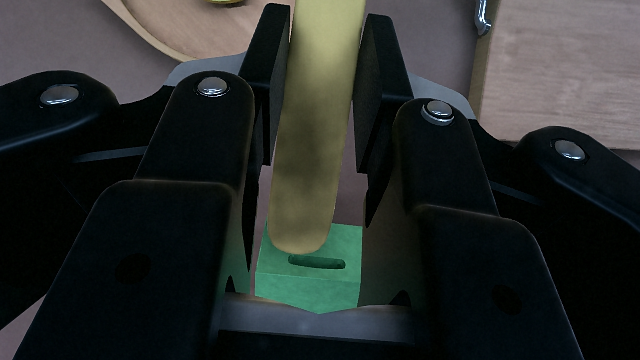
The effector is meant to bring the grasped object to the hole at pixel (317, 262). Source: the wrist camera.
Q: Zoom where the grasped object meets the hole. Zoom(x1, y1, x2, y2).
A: zoom(190, 60, 440, 310)
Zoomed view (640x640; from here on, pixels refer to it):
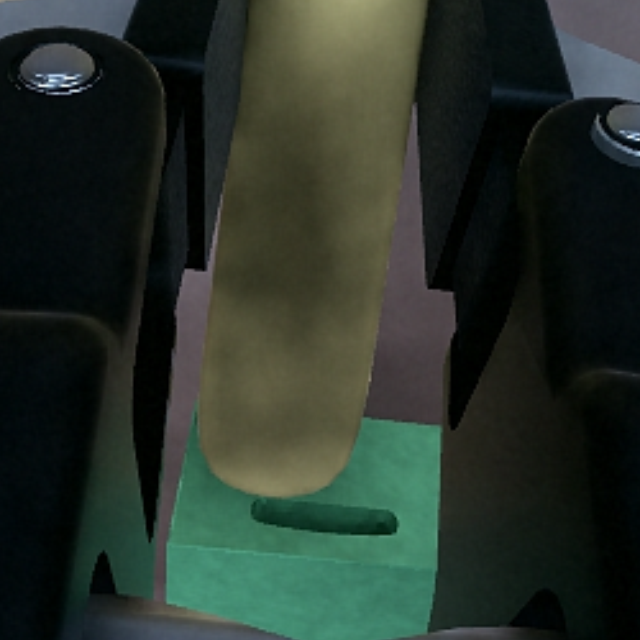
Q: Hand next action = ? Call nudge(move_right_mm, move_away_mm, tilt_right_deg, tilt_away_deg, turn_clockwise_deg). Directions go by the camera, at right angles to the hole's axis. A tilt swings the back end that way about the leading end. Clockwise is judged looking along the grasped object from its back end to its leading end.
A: nudge(10.0, 3.5, 1, -6, 0)
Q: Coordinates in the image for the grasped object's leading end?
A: (268, 492)
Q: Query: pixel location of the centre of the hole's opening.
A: (325, 518)
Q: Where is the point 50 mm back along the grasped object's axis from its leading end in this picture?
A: (309, 219)
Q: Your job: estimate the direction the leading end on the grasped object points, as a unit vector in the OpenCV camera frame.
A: [-0.15, 0.81, 0.57]
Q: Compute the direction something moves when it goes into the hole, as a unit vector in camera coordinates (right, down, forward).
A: [-0.15, 0.75, 0.65]
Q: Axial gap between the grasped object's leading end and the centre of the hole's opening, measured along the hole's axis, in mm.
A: 8.9 mm
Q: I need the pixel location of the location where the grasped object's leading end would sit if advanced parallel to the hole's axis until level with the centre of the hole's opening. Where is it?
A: (263, 523)
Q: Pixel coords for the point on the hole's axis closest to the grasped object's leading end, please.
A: (332, 487)
